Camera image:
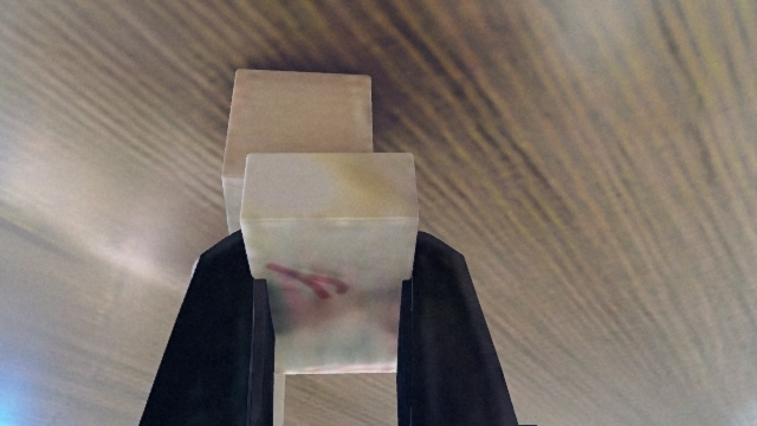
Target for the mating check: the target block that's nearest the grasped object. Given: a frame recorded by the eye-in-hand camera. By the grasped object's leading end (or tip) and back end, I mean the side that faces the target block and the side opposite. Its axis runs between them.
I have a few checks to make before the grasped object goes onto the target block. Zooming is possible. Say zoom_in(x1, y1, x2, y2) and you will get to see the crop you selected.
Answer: zoom_in(220, 20, 600, 400)
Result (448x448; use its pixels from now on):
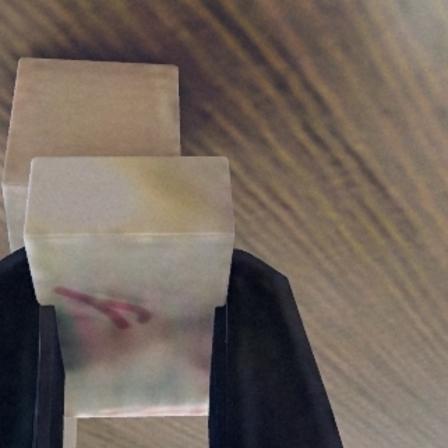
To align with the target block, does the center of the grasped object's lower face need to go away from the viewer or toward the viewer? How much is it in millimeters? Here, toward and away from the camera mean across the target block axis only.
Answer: 5 mm toward
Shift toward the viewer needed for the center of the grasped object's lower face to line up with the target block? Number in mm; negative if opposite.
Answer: 5
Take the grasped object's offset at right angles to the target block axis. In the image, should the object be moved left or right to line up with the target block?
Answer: Left
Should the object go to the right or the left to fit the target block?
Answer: It should go to the left.
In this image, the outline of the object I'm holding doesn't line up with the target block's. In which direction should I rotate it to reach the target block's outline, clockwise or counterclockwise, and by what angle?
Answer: Clockwise, 4°.
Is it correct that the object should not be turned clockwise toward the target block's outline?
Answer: No
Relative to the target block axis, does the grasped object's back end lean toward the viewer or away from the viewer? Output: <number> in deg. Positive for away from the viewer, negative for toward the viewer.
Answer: -1
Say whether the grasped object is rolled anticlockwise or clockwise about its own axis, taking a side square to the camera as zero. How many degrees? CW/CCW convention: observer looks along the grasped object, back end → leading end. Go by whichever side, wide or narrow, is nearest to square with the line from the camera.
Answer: 1 deg anticlockwise
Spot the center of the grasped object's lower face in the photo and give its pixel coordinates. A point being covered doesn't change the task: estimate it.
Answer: [134, 268]
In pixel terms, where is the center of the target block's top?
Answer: [91, 239]
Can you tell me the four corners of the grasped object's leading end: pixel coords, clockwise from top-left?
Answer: [31, 154], [228, 153], [207, 347], [66, 350]
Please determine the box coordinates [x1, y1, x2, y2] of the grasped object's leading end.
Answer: [31, 153, 228, 350]
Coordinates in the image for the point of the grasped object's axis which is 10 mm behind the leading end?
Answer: [134, 317]
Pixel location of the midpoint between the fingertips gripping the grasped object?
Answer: [133, 294]
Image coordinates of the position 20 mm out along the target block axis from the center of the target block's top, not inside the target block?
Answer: [86, 344]
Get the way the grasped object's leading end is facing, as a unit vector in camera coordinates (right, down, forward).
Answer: [-0.04, -0.80, 0.60]
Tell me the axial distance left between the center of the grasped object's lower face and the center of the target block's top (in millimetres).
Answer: 2
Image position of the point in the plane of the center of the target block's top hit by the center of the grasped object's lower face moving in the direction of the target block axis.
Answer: [134, 257]
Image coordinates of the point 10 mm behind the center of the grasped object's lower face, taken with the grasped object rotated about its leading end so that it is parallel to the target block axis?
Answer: [133, 317]
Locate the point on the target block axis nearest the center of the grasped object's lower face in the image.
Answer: [91, 250]
